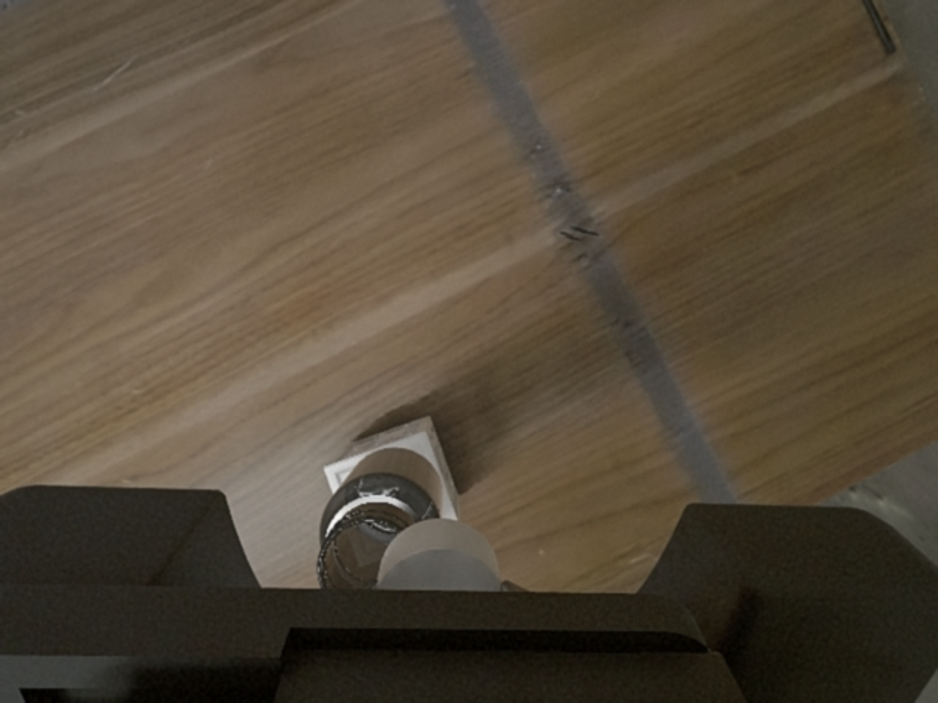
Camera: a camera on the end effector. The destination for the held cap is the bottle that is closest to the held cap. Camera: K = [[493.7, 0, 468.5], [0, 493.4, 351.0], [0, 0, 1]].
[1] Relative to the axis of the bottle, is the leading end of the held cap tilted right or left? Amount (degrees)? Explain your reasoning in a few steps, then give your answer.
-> Leading end at (439, 574)
10 mm back along its center line: (439, 593)
If it were straight, that would be at (438, 590)
The difference has a component of 1.2 px right
At about 3.4 px/mm, that's 1.2 / 3.4 = 0.4 mm
Its tail end leans asin(0.4 / 10) = 2° that way, so its leading end points left
Answer: 2° left
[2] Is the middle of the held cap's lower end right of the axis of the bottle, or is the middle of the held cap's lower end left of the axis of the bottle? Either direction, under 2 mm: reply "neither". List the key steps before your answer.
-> Leading end at (439, 574), bottle at (368, 568)
Gap along the axis ≈ 4.2 mm
Pushed straight on, it lands at (439, 568)
Its miss has a component of 69.7 px right
Scale that way ≈ 3.12 px/mm
Offset = 69.7 / 3.12 = 22.3 mm
Answer: right
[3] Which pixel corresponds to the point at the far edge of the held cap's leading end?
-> (427, 629)
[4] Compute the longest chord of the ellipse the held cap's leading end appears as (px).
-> 119
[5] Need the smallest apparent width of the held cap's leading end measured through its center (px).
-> 111
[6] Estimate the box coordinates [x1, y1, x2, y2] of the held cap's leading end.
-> [379, 518, 498, 629]
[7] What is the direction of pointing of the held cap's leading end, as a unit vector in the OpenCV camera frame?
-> [-0.06, -0.11, 0.99]
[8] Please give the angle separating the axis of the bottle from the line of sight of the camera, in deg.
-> 26
